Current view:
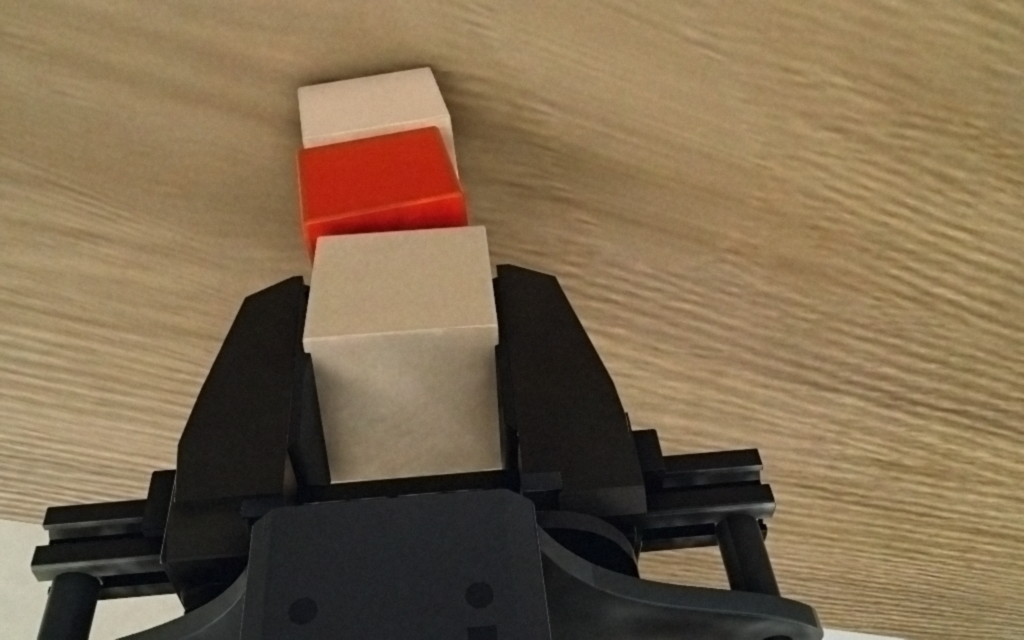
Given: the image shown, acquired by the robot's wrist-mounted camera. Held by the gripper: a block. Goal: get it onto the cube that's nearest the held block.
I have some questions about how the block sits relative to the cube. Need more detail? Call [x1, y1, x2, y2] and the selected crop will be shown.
[150, 90, 550, 490]
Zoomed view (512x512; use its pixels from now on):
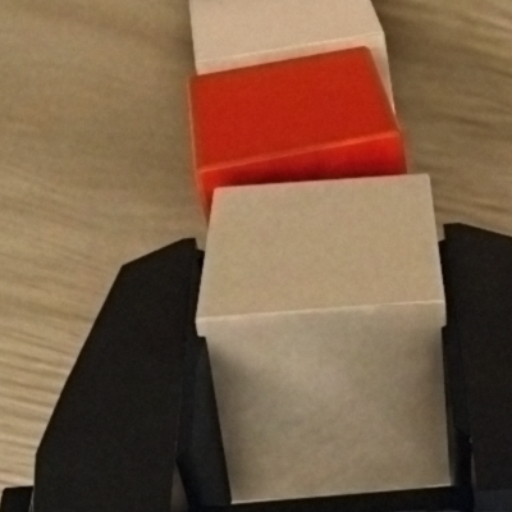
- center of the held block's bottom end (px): [331, 268]
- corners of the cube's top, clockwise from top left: [190, 169], [403, 130], [426, 294], [232, 333]
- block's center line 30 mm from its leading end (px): [331, 407]
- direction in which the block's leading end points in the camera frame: [-0.09, -0.58, 0.81]
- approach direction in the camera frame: [-0.21, -0.57, 0.79]
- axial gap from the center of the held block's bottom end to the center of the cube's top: 6 mm
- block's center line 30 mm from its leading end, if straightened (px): [360, 403]
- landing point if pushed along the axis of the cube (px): [326, 244]

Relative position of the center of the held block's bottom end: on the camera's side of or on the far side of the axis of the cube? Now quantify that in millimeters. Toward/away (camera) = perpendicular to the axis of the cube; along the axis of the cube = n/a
far side, 2 mm

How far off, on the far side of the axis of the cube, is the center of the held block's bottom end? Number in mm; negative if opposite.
2

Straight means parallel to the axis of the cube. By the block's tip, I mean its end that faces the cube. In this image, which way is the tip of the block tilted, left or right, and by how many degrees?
Right, 7 degrees

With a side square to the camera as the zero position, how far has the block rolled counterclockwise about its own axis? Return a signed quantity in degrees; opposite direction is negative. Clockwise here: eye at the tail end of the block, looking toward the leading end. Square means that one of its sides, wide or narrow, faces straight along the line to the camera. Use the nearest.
5

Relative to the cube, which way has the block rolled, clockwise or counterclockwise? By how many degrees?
clockwise, 4°

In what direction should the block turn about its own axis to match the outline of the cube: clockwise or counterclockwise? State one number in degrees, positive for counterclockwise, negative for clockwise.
4
